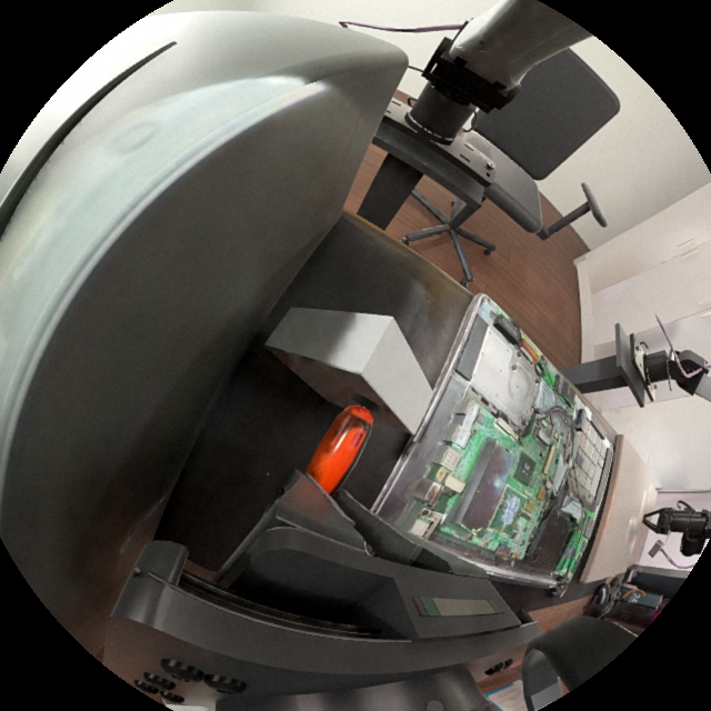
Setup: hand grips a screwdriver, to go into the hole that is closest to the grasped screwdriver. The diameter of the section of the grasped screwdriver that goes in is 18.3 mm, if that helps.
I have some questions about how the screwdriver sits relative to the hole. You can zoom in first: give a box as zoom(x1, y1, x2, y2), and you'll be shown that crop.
zoom(300, 360, 450, 510)
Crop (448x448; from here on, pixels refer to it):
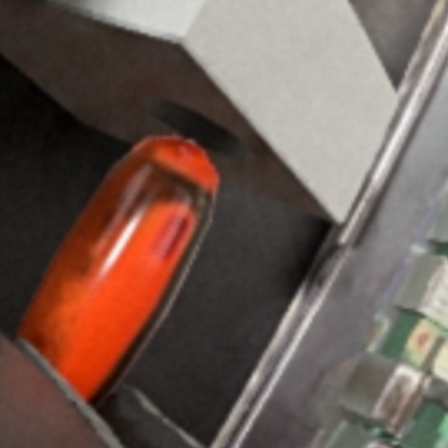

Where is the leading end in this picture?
x=189, y=144

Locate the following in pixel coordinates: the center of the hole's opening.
x=198, y=129

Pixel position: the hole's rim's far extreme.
x=192, y=140

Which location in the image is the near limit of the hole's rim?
x=205, y=116

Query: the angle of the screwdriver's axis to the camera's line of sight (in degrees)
79

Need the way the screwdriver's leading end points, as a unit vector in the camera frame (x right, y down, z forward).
[0.48, -0.81, 0.33]

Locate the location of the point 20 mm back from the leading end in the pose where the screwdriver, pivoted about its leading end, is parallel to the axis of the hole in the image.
x=128, y=254

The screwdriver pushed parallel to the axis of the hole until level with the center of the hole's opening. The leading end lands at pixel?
x=196, y=131

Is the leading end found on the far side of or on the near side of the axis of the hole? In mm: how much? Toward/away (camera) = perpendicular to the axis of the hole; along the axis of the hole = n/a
Can't tell exactly from this view: somewhere between 7.0 mm to the near side and 4.0 mm to the far side. I'd look again from closer, or from another side.
